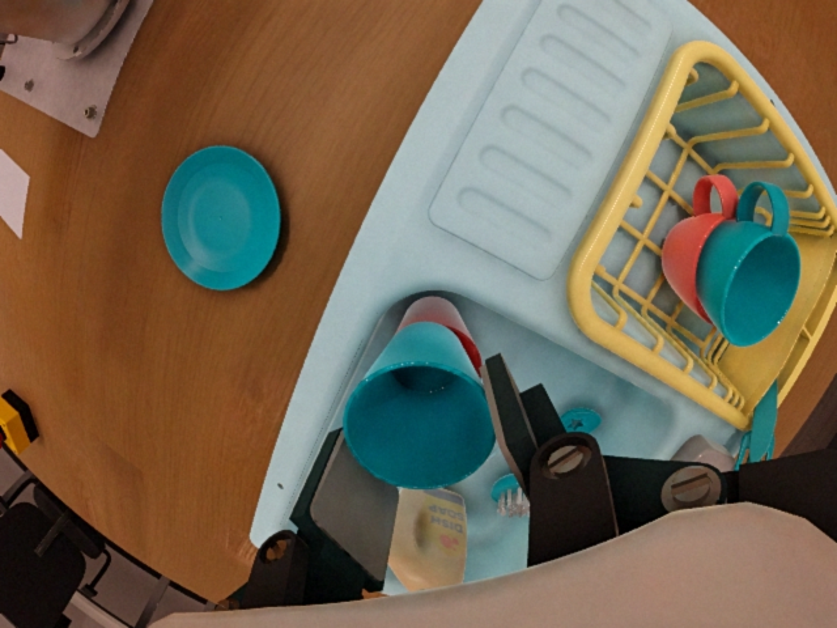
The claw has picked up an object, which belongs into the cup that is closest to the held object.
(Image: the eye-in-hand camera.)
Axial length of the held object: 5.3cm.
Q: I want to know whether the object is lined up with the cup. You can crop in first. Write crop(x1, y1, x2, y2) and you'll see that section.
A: crop(290, 250, 560, 520)
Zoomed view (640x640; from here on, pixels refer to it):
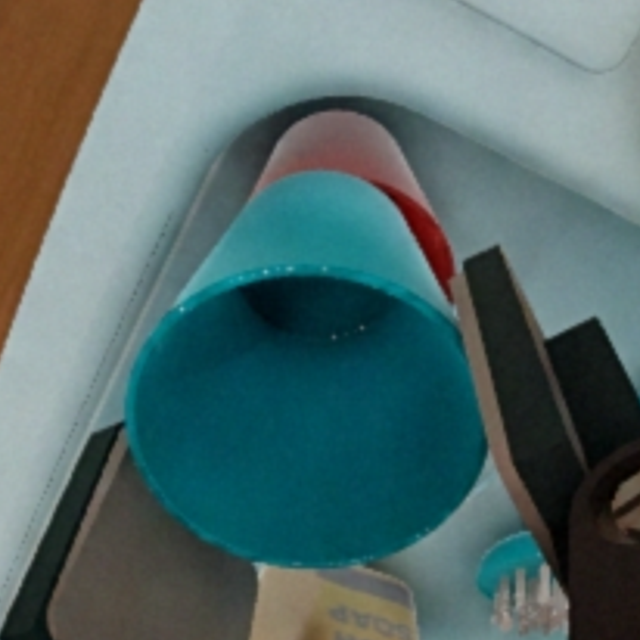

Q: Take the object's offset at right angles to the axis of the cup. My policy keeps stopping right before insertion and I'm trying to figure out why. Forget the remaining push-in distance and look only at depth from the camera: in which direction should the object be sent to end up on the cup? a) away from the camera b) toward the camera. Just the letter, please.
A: a

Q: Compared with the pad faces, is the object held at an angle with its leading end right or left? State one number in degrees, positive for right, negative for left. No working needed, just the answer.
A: -1

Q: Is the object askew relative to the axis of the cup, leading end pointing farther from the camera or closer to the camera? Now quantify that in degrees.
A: farther, 5°

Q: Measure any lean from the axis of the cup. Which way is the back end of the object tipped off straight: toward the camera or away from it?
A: The back end is tipped toward the camera.

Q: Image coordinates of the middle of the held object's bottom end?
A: [320, 258]

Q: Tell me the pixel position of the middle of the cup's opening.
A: [337, 286]

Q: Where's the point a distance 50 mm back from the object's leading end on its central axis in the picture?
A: [308, 420]

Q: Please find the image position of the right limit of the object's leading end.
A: [413, 259]

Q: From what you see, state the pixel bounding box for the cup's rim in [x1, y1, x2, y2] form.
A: [226, 185, 447, 376]

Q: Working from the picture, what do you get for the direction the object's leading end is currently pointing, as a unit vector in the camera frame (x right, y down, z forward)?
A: [0.05, -0.26, 0.96]

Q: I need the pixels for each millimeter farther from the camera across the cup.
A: 5.0

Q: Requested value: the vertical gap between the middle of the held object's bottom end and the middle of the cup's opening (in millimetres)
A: 4 mm

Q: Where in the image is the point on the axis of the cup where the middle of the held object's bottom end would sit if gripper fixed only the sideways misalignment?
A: [337, 296]

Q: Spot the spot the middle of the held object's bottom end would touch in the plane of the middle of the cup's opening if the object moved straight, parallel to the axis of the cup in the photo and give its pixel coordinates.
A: [321, 248]

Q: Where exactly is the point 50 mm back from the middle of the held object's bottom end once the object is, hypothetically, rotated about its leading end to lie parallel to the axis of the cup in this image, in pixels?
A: [314, 452]

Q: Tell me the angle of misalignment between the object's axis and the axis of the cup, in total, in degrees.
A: 5°
